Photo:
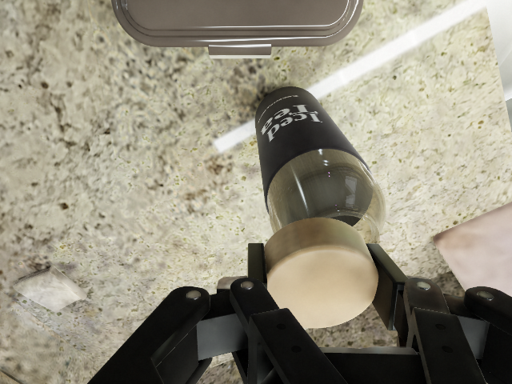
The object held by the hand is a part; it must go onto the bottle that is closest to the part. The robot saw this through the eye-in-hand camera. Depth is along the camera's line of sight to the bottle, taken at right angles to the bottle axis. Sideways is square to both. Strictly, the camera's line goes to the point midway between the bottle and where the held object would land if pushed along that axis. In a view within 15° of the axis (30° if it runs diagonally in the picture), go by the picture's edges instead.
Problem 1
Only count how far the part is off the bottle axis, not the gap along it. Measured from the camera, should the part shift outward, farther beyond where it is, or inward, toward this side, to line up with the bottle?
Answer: Outward
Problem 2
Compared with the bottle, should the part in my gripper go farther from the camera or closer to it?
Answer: It should go farther from the camera.
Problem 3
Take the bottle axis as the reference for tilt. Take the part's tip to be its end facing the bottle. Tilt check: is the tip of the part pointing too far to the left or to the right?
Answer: right
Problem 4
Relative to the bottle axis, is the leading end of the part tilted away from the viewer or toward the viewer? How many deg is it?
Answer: 1° toward
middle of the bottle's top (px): (339, 245)
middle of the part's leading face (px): (312, 258)
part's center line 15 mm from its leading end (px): (318, 281)
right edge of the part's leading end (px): (365, 243)
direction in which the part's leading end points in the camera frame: [-0.02, -0.52, 0.86]
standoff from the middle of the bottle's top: 12 mm
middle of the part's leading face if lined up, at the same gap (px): (346, 261)
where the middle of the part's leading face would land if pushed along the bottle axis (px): (308, 242)
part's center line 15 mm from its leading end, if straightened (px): (319, 280)
